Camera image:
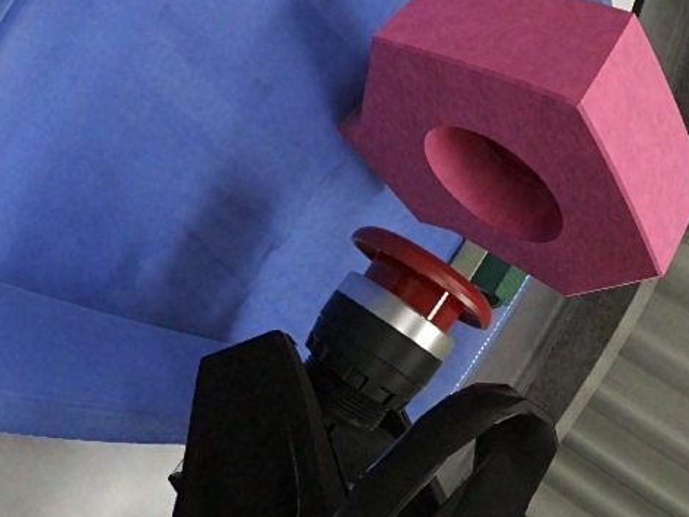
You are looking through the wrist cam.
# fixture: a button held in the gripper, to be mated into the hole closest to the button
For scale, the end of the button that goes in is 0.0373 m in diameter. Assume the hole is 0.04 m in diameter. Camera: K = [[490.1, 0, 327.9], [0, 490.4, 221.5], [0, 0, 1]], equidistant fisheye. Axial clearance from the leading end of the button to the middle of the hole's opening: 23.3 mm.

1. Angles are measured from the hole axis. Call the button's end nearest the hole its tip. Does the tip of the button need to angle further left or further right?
Further right
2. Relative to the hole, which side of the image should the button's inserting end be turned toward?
Right
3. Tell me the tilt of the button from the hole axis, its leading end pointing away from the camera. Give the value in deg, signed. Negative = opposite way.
-4
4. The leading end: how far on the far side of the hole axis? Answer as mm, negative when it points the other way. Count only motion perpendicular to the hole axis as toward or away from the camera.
0.0
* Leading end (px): (433, 262)
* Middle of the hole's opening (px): (490, 188)
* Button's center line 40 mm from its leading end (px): (330, 407)
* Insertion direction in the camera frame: [0.65, -0.74, 0.18]
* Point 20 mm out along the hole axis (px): (442, 252)
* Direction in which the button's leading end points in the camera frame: [0.58, -0.81, 0.12]
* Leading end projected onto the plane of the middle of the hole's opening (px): (490, 187)
